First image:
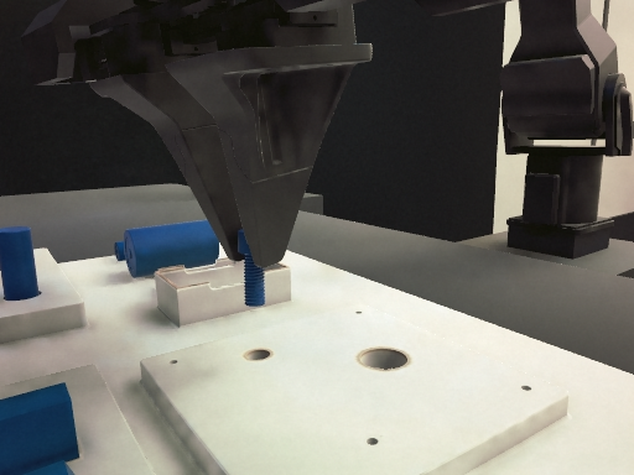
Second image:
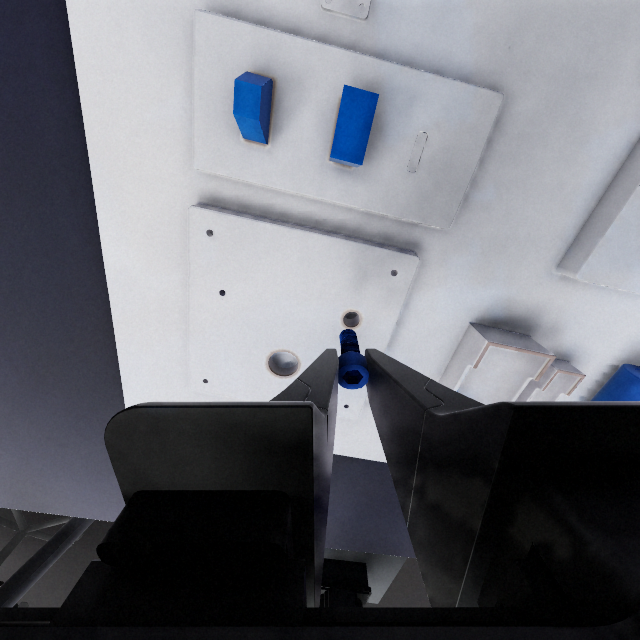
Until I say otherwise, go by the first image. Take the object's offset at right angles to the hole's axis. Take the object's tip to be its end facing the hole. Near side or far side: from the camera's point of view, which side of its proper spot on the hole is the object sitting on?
Near side
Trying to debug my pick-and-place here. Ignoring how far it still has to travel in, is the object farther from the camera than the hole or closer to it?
Closer
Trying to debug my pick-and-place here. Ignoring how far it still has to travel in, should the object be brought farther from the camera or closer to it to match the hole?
Farther
